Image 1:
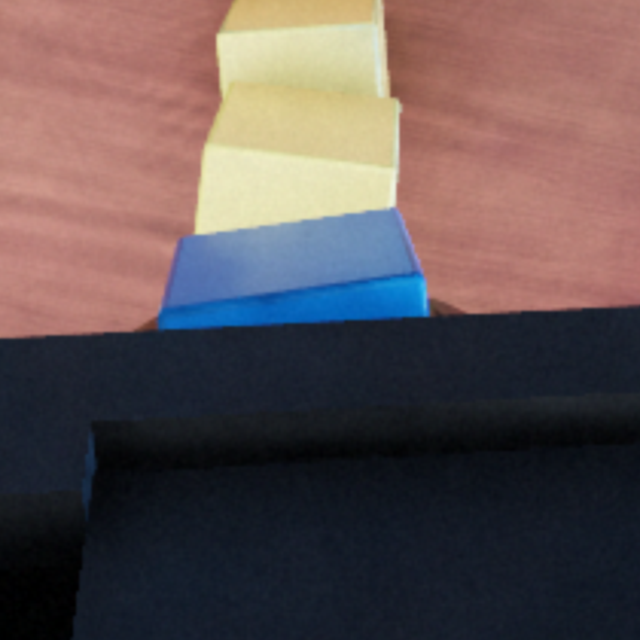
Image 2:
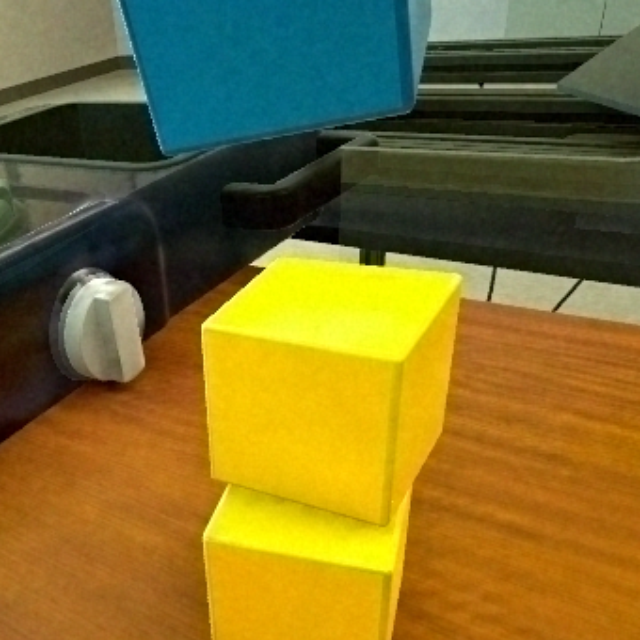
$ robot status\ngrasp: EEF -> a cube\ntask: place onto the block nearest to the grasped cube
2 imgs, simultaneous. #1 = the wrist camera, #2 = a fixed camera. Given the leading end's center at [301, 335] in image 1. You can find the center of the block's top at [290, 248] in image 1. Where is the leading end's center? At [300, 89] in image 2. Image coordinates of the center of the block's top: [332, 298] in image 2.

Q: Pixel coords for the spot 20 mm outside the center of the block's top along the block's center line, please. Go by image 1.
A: [278, 319]

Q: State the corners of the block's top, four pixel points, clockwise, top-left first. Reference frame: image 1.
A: [199, 143], [400, 165], [382, 353], [183, 330]

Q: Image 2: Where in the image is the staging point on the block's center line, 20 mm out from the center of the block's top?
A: [335, 159]

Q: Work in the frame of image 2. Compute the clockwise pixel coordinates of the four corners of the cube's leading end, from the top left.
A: [218, 72], [432, 22], [414, 114], [160, 160]

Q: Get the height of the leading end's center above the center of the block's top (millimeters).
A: 29

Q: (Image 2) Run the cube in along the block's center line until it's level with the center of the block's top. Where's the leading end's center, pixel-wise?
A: [300, 304]

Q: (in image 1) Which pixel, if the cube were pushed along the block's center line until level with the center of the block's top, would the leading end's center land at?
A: [316, 228]

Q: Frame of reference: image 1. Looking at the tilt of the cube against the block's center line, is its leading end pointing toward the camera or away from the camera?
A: away

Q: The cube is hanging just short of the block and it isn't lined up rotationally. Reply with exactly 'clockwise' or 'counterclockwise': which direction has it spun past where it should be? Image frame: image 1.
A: counterclockwise

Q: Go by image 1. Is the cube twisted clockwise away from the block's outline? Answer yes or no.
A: No

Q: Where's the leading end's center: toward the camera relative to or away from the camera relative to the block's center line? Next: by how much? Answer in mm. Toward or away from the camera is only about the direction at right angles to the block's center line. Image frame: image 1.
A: 4 mm toward

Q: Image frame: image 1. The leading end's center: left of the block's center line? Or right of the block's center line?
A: right

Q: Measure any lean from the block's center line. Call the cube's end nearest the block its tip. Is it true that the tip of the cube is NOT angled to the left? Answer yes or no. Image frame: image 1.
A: no

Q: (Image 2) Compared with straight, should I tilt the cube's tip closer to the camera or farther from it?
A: Closer to the camera.

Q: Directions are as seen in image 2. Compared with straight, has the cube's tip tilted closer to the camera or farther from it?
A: Farther from the camera.
